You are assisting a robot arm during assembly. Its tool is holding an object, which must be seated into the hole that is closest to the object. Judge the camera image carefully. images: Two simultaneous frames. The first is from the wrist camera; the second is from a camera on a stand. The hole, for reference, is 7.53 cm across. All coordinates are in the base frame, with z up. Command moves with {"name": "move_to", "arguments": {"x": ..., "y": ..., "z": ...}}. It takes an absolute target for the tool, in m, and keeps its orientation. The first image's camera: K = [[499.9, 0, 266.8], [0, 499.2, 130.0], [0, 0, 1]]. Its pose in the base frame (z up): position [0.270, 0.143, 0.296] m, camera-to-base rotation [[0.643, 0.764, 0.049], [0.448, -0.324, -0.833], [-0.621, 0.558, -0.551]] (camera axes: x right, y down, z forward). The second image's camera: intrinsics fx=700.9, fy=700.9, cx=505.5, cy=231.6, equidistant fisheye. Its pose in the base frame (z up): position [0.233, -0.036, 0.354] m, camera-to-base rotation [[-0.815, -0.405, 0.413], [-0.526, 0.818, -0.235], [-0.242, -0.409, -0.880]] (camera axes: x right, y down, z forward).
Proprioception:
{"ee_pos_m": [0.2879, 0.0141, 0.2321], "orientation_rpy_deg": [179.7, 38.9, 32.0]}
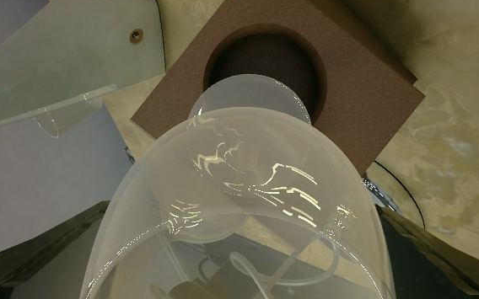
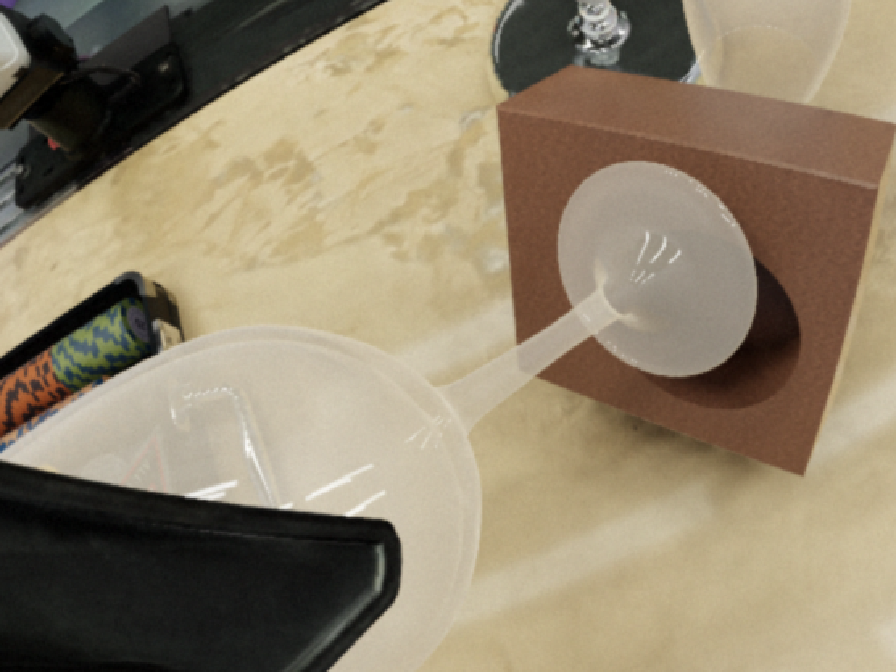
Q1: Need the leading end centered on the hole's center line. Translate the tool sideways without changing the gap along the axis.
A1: {"name": "move_to", "arguments": {"x": 0.2713, "y": 0.0288, "z": 0.2100}}

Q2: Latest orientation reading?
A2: [179.7, 38.9, 32.0]
